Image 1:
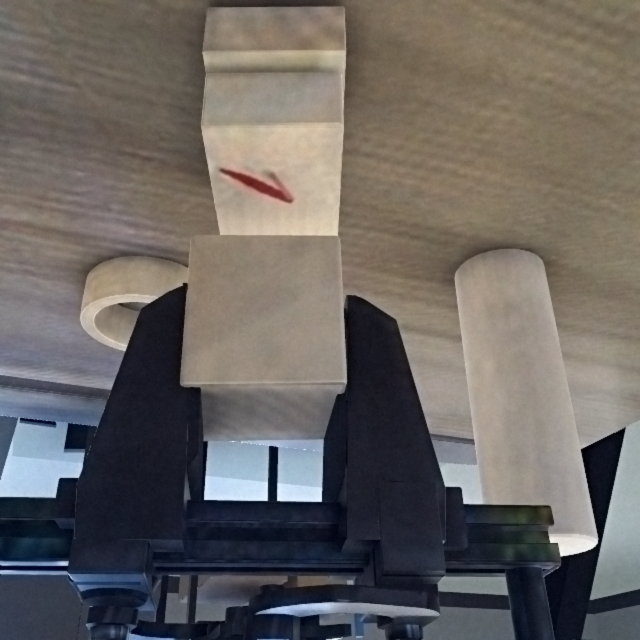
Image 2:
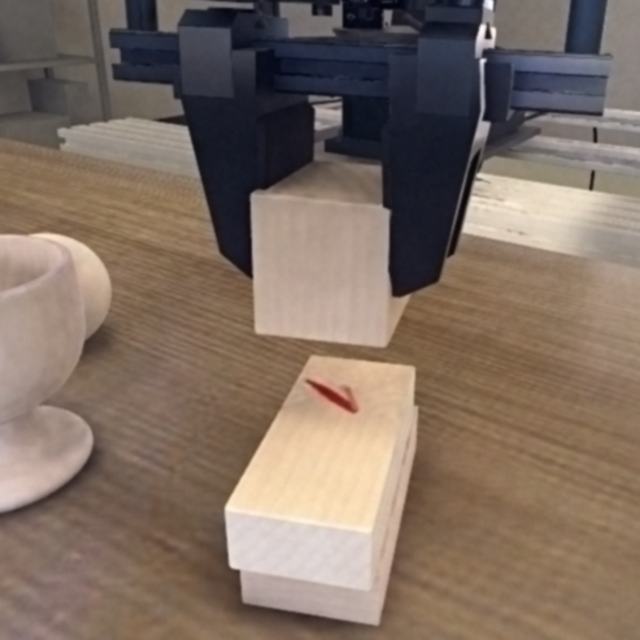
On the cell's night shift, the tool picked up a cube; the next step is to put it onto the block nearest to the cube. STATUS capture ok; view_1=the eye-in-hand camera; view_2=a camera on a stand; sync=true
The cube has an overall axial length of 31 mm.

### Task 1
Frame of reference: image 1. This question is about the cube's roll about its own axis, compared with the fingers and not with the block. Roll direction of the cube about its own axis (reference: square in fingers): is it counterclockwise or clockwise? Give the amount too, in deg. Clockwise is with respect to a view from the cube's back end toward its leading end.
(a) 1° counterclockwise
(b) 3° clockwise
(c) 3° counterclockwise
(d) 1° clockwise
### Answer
c
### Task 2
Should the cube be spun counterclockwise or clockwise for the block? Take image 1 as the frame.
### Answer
Counterclockwise
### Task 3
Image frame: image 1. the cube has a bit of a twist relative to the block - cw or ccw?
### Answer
cw
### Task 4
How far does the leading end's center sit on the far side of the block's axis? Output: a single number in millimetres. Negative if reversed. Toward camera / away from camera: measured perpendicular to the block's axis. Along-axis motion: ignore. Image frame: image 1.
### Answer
-10
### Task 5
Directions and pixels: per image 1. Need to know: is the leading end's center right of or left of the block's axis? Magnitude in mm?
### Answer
Left, 2 mm
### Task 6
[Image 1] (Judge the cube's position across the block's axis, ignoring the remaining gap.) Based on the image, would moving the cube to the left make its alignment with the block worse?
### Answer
Yes
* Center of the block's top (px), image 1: (277, 217)
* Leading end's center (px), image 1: (265, 275)
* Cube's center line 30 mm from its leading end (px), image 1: (260, 410)
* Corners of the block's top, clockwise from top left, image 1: (199, 124), (345, 124), (335, 284), (227, 284)
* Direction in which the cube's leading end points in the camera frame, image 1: [-0.01, -0.87, 0.49]
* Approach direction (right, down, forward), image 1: [-0.01, -0.87, 0.49]
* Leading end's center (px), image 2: (339, 312)
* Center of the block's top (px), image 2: (335, 424)
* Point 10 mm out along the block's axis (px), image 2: (335, 386)
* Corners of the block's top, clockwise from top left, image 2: (310, 353), (417, 365), (373, 531), (221, 507)
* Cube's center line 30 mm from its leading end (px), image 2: (338, 184)
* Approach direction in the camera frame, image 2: [-0.03, 0.93, 0.38]
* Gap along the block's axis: 23 mm
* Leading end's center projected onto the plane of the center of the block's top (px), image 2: (339, 398)
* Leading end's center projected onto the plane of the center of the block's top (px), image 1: (268, 188)
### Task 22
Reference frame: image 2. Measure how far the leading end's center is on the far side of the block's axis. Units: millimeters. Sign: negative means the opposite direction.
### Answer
11
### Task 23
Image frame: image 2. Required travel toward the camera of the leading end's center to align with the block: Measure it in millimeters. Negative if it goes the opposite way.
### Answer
11
